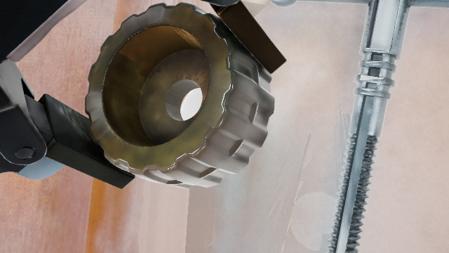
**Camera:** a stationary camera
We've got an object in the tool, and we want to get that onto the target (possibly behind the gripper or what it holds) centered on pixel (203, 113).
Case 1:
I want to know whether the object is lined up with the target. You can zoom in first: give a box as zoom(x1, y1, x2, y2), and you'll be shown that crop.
zoom(120, 0, 360, 240)
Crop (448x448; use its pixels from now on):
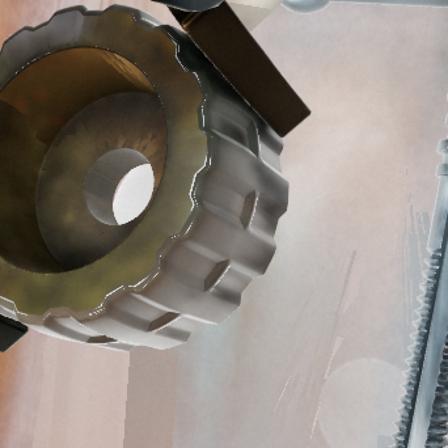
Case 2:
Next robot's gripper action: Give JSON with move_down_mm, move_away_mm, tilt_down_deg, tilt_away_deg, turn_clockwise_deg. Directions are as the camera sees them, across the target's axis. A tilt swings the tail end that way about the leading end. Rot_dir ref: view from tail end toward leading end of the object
{"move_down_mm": 1.5, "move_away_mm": 2.1, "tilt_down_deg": 4, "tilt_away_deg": -3, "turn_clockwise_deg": 0}
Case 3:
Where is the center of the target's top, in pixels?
(156, 211)
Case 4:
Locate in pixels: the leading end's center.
(147, 201)
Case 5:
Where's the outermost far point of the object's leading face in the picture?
(34, 161)
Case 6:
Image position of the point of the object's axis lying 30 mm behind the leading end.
(66, 159)
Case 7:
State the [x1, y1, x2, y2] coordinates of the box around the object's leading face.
[23, 59, 291, 351]
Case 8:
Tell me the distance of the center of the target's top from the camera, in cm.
19.3 cm
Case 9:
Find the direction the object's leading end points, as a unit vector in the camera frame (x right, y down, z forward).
[0.42, 0.20, 0.88]
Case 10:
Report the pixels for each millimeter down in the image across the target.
4.7
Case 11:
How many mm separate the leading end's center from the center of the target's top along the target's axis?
9 mm
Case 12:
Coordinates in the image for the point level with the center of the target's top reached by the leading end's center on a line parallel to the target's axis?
(166, 208)
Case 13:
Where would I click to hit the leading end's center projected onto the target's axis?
(137, 204)
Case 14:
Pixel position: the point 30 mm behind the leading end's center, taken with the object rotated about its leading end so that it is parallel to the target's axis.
(70, 172)
